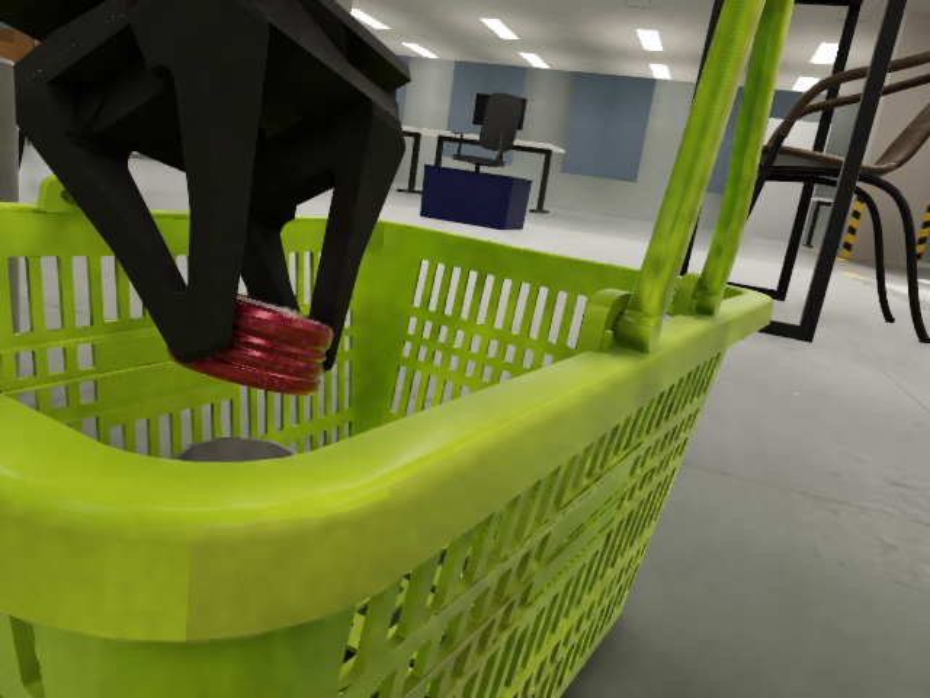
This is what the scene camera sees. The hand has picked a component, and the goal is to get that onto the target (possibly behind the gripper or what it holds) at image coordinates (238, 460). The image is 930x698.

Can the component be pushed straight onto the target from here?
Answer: No. Tilt the component's top 11 degrees left and 10 degrees closer to the camera, pivoting on its leading end. Then slide it straight on.
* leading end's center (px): (243, 376)
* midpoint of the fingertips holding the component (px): (262, 367)
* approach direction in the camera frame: [-0.14, 0.96, 0.23]
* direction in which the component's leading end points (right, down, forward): [-0.27, 0.96, 0.01]
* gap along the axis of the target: 23 mm
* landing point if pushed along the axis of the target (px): (238, 459)
